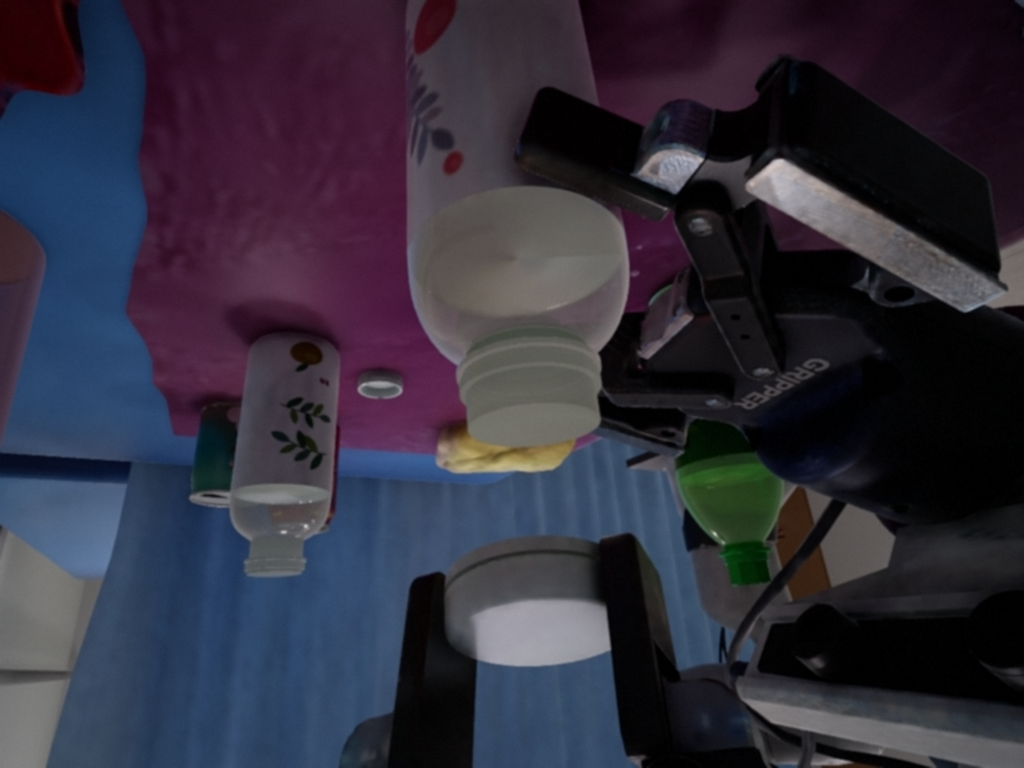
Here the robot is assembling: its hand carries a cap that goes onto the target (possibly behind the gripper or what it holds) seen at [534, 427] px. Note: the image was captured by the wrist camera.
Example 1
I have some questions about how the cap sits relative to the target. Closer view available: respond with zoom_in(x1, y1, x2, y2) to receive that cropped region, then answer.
zoom_in(290, 280, 710, 700)
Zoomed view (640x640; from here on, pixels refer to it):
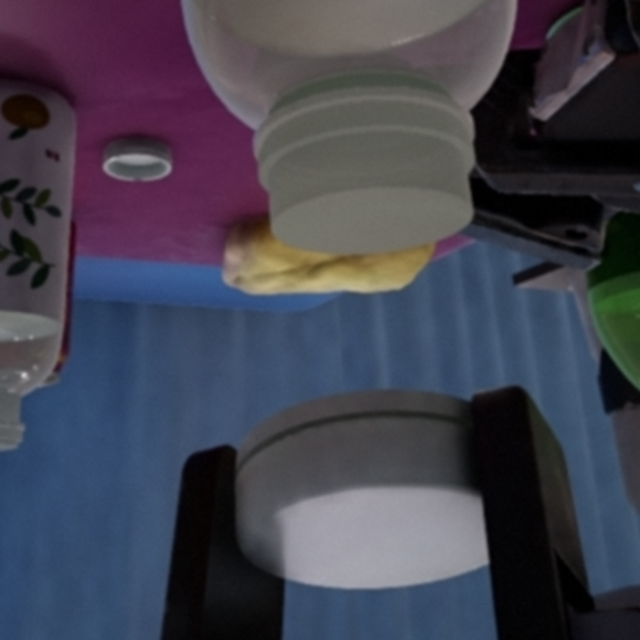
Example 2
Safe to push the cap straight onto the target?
No. Swing the cap's rear end 20.2° farther from the camera, pivoting on its leading end. Shift the cap 2.6 mm right and 12.0 mm farther from the camera. Then slide it straight on.
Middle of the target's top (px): [371, 224]
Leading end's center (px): [374, 456]
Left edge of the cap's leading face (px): [238, 466]
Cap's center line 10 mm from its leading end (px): [379, 528]
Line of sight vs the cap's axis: 65.7°
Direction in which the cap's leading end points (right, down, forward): [-0.04, -0.73, 0.69]
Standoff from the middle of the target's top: 38.9 mm
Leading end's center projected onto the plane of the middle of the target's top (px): [354, 201]
